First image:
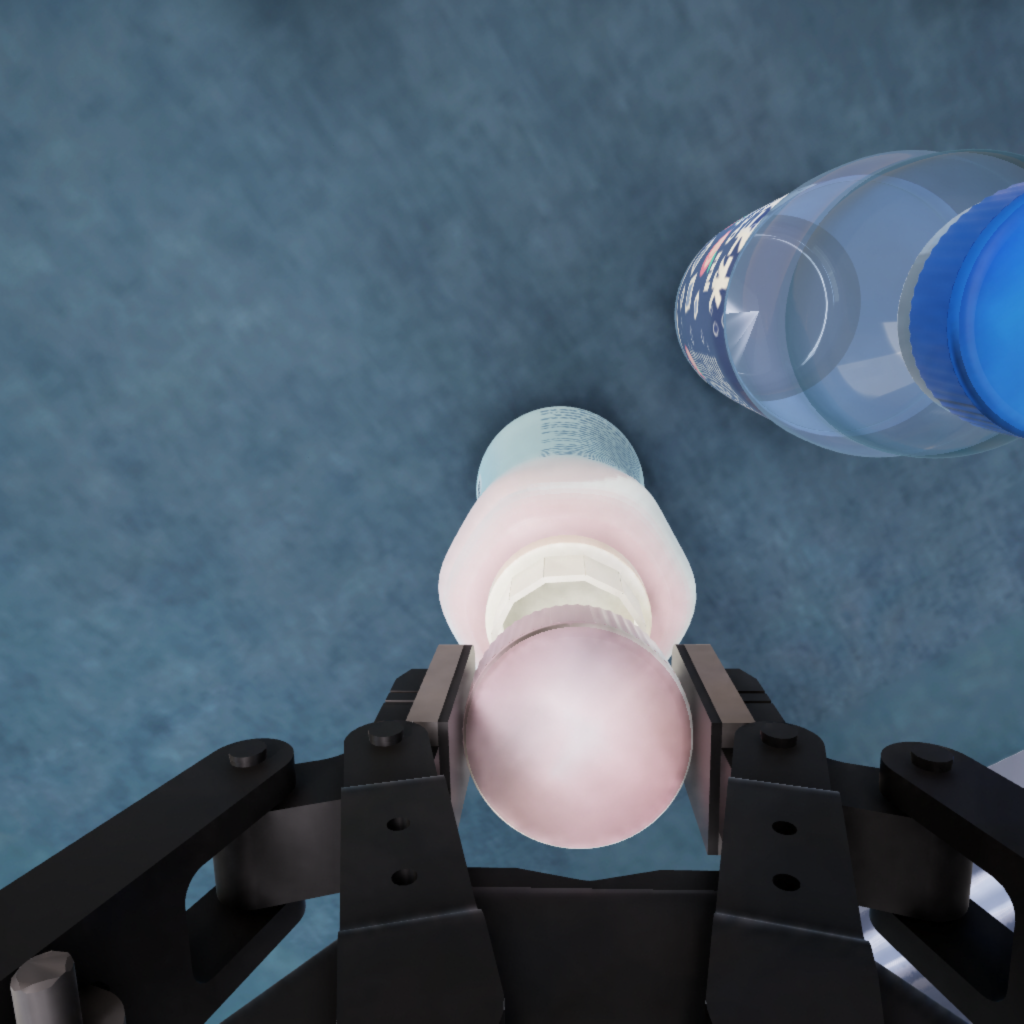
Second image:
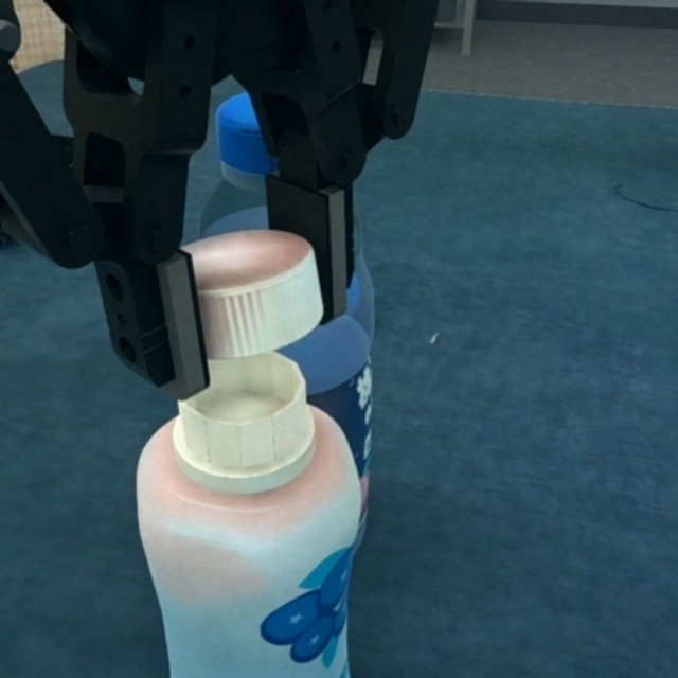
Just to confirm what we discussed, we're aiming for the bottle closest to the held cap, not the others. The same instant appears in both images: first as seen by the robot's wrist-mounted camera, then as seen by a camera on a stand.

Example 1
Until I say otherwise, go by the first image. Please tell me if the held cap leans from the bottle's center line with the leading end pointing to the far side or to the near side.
far side
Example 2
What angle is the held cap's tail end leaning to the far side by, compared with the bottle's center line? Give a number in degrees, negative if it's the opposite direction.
-11
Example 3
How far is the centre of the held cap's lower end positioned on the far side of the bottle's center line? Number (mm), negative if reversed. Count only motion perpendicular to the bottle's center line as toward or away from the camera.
2.9
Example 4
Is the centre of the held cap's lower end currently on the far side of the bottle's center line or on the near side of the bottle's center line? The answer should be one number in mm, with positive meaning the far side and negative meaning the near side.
2.9
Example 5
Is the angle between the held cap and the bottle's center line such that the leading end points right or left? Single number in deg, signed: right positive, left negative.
-1
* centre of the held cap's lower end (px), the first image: (573, 707)
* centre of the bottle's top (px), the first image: (569, 648)
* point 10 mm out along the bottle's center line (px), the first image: (570, 668)
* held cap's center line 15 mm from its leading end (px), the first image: (576, 733)
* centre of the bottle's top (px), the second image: (241, 384)
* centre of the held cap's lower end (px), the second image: (244, 322)
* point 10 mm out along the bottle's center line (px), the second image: (238, 353)
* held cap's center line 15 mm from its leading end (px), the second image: (233, 267)
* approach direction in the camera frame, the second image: [0.00, 0.82, 0.57]
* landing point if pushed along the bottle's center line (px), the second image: (249, 388)
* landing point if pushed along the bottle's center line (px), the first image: (571, 661)
